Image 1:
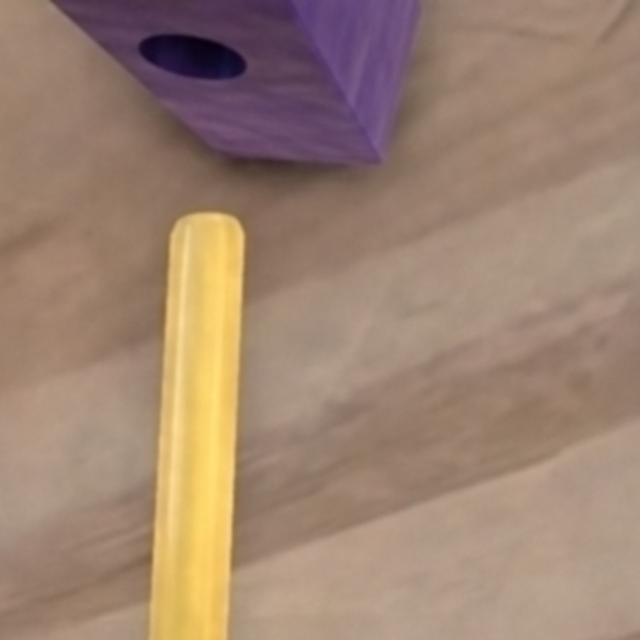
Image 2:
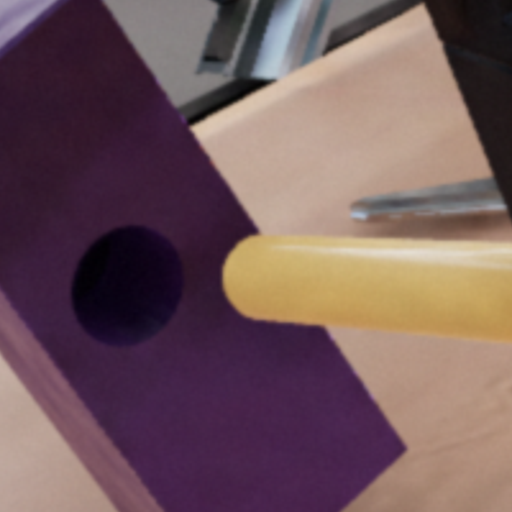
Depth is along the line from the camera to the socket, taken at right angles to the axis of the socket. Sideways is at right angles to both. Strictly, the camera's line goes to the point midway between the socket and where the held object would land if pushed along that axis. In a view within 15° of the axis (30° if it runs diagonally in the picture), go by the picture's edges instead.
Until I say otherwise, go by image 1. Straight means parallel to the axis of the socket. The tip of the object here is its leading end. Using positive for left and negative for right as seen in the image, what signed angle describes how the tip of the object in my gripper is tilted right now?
9°
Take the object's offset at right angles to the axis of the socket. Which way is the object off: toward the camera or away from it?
Toward the camera, 4 mm.
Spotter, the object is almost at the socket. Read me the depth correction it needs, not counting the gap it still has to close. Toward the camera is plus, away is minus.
-4 mm
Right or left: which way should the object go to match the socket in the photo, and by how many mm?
Left, 6 mm
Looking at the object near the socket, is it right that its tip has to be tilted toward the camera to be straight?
Yes
